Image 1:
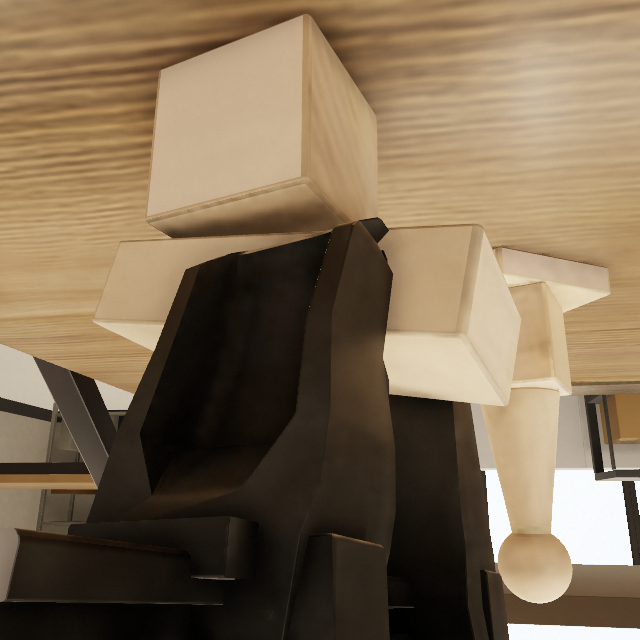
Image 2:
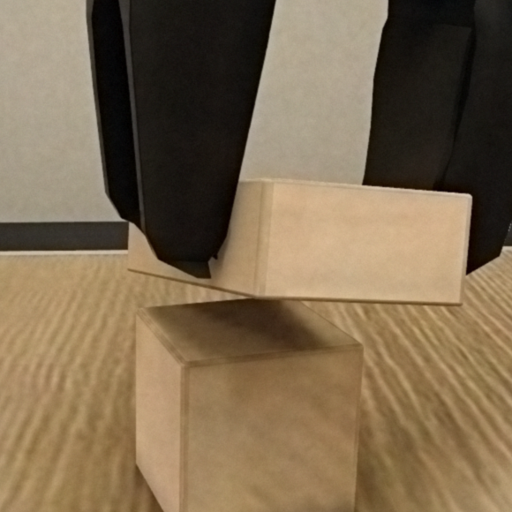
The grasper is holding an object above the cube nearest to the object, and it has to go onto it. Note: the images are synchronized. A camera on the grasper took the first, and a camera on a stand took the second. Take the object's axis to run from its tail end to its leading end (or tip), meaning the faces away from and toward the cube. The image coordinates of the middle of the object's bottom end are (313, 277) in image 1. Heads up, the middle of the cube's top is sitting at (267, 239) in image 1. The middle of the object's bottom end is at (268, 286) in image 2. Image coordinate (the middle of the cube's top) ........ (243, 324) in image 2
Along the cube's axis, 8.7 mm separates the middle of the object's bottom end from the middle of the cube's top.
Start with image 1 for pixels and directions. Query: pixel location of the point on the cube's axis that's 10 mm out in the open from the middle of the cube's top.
(265, 294)
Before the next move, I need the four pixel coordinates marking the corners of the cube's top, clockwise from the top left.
(138, 222), (307, 179), (382, 255), (240, 281)
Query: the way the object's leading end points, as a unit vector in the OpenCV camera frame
[0.22, -0.92, 0.32]
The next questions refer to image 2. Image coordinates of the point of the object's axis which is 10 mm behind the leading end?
(273, 219)
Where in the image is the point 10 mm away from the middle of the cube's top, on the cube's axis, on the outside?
(243, 264)
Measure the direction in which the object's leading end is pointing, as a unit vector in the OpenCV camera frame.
[-0.06, 0.99, 0.15]
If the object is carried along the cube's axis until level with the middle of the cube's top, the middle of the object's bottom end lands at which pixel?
(267, 341)
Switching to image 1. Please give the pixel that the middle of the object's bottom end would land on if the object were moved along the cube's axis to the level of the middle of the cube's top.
(314, 227)
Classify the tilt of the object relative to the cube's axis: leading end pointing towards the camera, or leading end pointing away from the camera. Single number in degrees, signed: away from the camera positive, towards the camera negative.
1
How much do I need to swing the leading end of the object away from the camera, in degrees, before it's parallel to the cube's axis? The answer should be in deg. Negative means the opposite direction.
-1
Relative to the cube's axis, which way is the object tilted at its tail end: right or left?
Left
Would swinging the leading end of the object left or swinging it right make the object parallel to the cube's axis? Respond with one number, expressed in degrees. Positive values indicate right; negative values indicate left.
-13
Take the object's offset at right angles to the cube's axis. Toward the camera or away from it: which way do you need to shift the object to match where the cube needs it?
Away
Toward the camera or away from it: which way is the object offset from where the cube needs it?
Toward
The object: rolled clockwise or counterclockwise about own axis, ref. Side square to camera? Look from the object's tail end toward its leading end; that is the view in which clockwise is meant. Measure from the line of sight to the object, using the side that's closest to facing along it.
Counterclockwise
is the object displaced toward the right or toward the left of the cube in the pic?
toward the right
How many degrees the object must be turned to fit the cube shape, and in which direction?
2° clockwise
